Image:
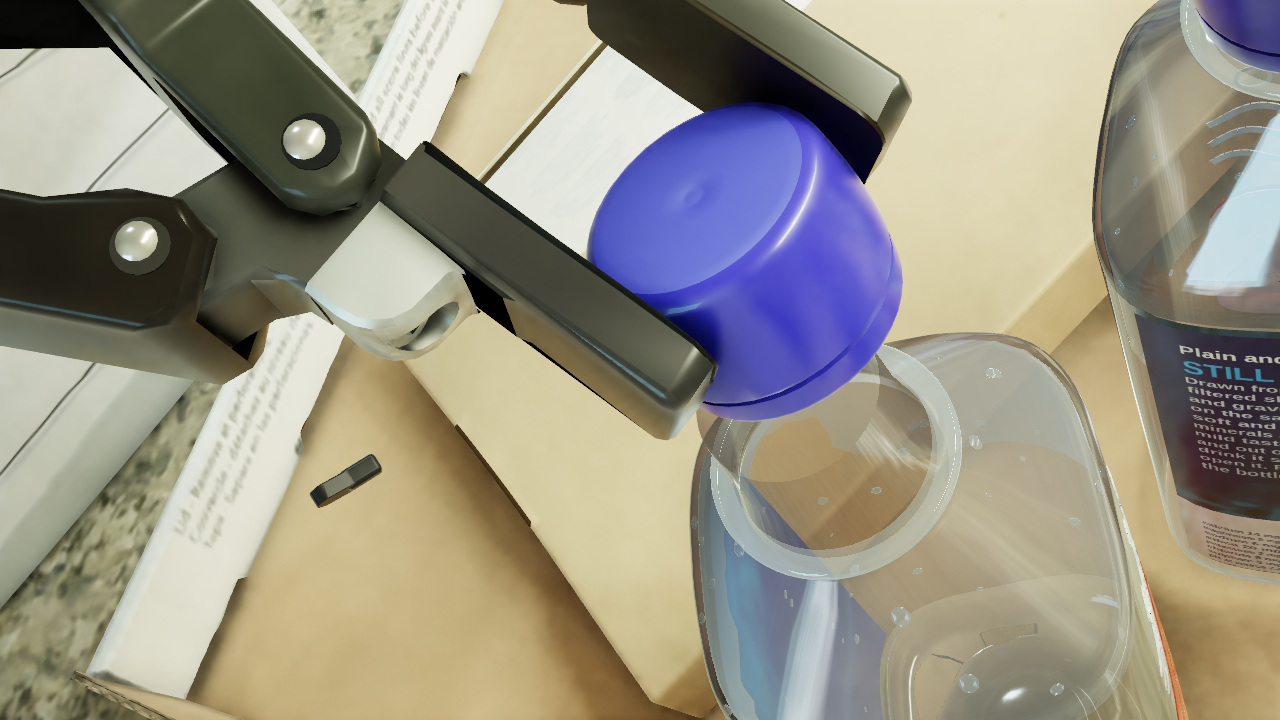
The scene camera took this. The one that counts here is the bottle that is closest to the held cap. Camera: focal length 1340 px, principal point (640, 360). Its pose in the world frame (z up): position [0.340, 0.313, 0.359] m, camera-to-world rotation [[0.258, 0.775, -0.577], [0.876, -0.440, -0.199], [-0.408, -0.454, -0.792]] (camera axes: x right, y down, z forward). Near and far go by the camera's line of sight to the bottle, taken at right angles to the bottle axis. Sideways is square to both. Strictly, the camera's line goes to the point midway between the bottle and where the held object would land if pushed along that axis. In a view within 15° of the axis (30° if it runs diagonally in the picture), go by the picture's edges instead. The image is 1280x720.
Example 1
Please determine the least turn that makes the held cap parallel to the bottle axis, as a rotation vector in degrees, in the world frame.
[-5, 11, 0]
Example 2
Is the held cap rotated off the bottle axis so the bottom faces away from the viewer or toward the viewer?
Toward
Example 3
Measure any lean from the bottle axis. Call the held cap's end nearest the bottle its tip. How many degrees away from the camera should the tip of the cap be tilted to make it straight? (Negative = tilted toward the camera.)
12°
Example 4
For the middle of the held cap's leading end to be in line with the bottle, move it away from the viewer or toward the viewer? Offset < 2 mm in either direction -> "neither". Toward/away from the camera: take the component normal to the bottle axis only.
Toward
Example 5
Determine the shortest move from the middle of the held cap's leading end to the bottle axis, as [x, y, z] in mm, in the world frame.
[4.4, -4.5, 0.0]
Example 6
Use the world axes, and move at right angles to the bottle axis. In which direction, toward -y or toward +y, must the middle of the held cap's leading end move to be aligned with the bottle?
-y
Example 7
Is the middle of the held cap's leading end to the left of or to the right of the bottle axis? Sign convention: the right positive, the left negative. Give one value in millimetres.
5.2
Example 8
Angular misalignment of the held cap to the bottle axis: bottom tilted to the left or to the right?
Right
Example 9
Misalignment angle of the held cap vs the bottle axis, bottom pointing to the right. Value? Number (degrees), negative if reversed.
3
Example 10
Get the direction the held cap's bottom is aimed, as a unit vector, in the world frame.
[0.19, 0.08, -0.98]
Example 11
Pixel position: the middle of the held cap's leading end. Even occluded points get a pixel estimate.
(787, 317)
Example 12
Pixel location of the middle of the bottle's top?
(784, 392)
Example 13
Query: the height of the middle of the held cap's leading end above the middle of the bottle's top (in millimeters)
7.2 mm
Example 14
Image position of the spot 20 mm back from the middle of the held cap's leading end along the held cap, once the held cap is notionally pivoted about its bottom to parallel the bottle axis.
(725, 224)
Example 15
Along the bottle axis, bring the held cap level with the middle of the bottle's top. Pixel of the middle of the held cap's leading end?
(806, 346)
